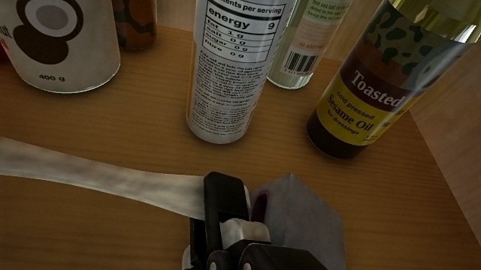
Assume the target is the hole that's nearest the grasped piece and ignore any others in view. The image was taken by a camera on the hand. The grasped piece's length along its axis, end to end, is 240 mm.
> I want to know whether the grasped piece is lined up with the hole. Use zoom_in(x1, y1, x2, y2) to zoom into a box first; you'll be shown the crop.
zoom_in(150, 80, 340, 270)
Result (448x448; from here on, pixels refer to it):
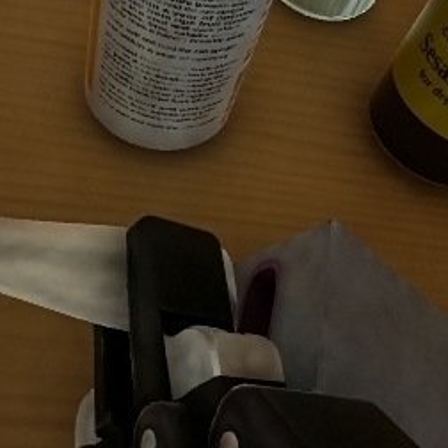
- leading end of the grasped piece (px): [227, 294]
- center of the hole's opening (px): [257, 311]
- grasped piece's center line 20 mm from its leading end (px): [154, 283]
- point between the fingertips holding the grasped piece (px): [154, 245]
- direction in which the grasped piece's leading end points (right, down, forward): [0.78, 0.26, 0.56]
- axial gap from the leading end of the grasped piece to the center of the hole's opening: 6 mm
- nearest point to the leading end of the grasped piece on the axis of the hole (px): [239, 298]
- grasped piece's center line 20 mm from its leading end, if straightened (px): [162, 247]
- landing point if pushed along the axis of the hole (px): [244, 306]

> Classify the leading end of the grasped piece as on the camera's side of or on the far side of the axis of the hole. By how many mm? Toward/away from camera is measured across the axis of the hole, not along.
5 mm to the far side

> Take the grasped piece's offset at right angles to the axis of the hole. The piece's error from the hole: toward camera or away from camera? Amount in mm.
Away from camera, 5 mm.

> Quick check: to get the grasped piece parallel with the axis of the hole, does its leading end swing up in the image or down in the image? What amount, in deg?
21° down

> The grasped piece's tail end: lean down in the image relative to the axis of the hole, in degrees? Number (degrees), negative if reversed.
+21

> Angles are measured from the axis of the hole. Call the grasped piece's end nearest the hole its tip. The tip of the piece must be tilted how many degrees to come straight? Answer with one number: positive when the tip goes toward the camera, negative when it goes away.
+11°
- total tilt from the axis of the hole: 23°
